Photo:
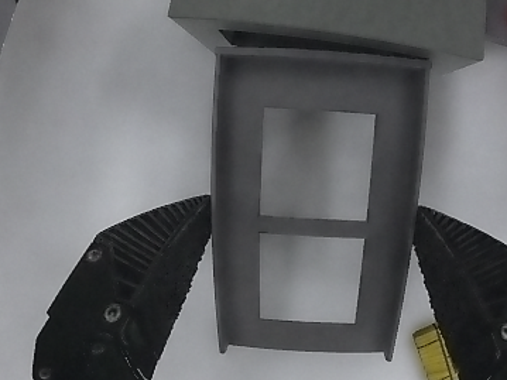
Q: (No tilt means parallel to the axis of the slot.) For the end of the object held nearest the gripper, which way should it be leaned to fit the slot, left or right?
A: left
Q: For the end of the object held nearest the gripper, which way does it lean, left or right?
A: right
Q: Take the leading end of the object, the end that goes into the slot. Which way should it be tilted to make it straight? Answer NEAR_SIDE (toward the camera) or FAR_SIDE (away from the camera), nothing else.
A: FAR_SIDE
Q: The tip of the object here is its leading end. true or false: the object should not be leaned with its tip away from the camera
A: false
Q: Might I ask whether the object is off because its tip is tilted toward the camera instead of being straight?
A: Yes
